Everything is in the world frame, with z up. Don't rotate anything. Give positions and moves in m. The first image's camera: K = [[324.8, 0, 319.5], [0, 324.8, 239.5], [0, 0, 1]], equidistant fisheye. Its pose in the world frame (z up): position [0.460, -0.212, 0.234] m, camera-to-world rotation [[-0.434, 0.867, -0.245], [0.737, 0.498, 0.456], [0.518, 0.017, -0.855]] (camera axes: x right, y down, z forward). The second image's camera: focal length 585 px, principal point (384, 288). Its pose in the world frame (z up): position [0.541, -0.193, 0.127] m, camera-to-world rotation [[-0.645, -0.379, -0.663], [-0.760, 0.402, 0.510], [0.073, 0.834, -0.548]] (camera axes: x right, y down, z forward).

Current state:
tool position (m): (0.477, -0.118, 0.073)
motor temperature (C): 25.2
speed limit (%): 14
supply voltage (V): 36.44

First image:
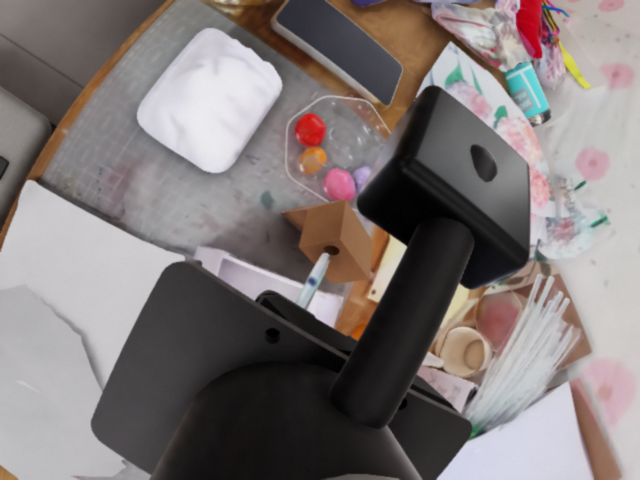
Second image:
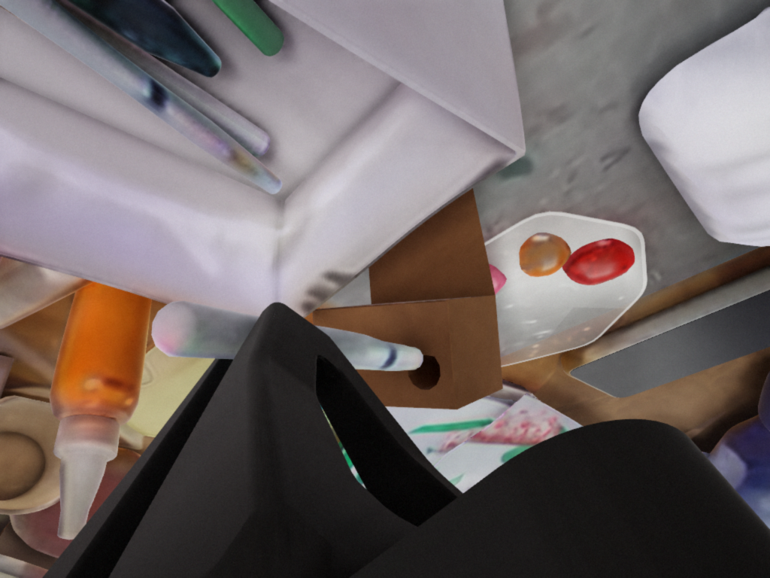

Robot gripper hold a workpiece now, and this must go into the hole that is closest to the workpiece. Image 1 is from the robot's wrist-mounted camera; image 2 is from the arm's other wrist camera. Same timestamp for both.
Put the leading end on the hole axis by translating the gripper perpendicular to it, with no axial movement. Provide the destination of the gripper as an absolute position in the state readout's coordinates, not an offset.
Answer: (0.475, -0.118, 0.077)
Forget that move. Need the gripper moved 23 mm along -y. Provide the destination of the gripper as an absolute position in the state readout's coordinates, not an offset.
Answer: (0.477, -0.141, 0.073)
